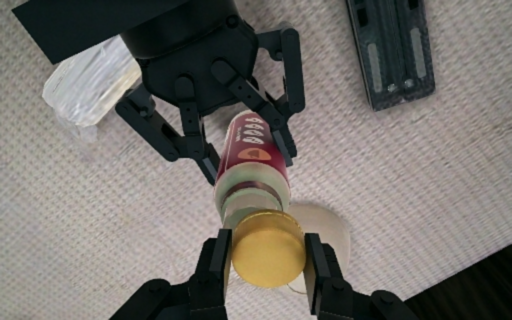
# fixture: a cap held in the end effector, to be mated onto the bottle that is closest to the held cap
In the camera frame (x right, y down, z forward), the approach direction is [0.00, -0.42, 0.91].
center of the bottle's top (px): (251, 229)
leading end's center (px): (268, 238)
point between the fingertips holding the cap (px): (267, 251)
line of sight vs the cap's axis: 37.7°
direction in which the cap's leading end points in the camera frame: [0.03, -0.42, 0.91]
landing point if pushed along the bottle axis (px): (267, 229)
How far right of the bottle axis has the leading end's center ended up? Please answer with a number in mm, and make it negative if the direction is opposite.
9.7
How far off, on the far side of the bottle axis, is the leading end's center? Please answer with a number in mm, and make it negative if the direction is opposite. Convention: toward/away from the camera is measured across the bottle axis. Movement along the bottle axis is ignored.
0.0
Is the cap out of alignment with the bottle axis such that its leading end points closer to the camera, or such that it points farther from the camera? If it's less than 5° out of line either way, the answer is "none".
none
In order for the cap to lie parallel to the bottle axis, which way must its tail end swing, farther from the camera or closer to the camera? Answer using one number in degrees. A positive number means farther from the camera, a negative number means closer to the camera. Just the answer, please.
0.2
